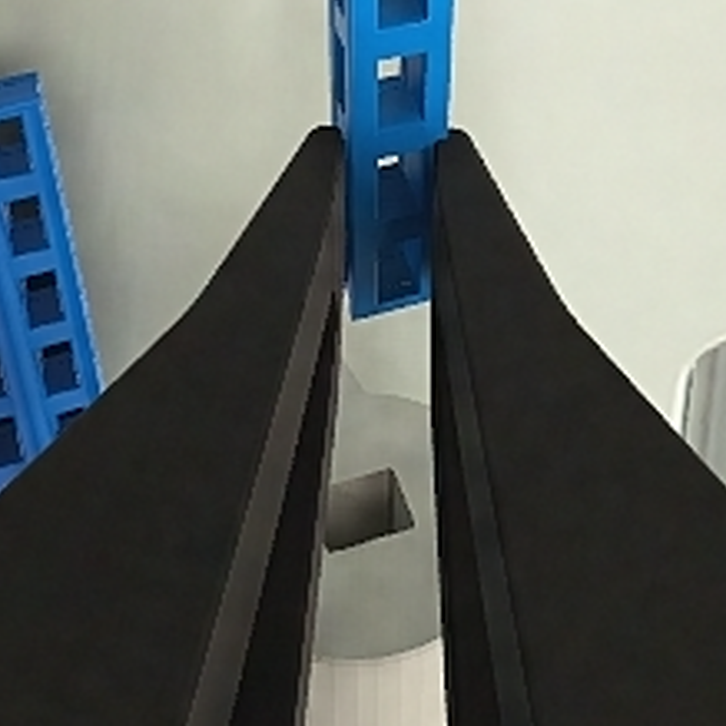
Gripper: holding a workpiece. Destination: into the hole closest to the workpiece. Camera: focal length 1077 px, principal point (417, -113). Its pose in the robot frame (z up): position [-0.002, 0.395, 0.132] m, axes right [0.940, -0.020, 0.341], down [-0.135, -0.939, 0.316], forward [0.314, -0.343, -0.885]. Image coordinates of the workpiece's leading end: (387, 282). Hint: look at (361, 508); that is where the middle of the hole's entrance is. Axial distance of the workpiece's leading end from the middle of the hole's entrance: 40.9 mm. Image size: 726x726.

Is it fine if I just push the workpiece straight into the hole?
Not yet. Swing the workpiece's tail end 9.7° away from the camera, pivoting on its leading end. Shift the workpiece 3 mm left and 8 mm away from the camera. Then slide it straight in.
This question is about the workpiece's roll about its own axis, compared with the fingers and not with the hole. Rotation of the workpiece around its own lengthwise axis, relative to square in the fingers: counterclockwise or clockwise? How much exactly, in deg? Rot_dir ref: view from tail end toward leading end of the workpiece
Counterclockwise, 18.7°
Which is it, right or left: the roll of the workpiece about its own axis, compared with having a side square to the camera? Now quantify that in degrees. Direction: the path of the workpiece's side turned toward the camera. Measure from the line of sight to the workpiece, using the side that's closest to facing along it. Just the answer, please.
Right, 17.7°
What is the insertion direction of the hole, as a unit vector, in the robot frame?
[-0.04, -1.00, 0.00]
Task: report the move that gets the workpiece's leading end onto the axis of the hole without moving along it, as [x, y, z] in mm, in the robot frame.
[-0.5, 0.0, -8.1]
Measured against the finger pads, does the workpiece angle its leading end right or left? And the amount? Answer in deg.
Right, 0.1°
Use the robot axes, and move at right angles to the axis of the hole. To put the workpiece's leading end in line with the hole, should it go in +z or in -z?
-z
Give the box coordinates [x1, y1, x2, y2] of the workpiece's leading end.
[333, 244, 442, 323]
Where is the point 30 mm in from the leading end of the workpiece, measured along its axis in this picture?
(389, 59)
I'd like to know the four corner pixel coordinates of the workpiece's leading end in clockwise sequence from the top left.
(333, 266), (418, 244), (442, 299), (353, 323)
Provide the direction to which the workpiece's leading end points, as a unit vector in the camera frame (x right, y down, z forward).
[-0.02, 0.87, 0.49]
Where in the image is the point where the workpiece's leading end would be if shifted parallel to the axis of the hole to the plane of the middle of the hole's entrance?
(385, 563)
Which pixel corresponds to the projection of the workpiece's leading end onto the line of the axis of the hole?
(360, 238)
